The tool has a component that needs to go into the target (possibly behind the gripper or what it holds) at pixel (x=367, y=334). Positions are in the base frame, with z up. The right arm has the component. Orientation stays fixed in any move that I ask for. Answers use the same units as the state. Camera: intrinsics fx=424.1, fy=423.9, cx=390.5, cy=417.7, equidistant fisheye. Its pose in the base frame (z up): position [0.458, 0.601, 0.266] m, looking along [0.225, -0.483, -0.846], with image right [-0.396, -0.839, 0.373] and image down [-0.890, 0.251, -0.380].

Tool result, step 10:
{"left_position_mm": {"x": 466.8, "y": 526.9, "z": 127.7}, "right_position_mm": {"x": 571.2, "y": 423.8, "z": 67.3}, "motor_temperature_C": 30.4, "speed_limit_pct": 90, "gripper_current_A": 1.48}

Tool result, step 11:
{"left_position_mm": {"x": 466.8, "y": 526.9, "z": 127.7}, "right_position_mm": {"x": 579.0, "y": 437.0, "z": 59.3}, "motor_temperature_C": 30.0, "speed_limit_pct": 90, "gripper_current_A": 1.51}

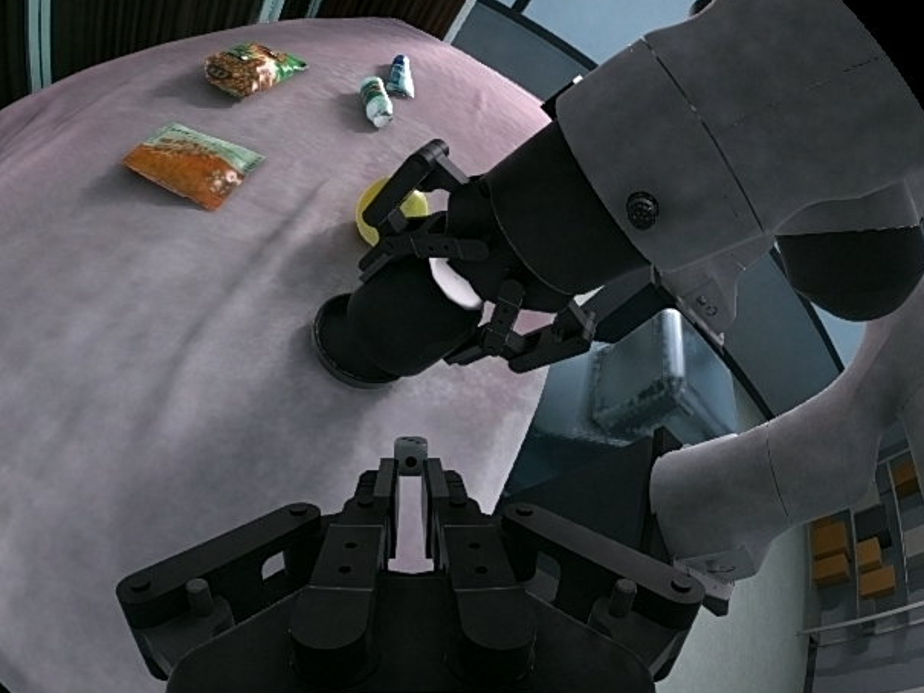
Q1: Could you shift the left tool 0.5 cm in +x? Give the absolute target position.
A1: {"x": 471.8, "y": 526.9, "z": 127.7}

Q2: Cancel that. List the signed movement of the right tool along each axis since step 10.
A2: {"x": 7.8, "y": 13.2, "z": -8.0}

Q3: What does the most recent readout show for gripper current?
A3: 1.51 A
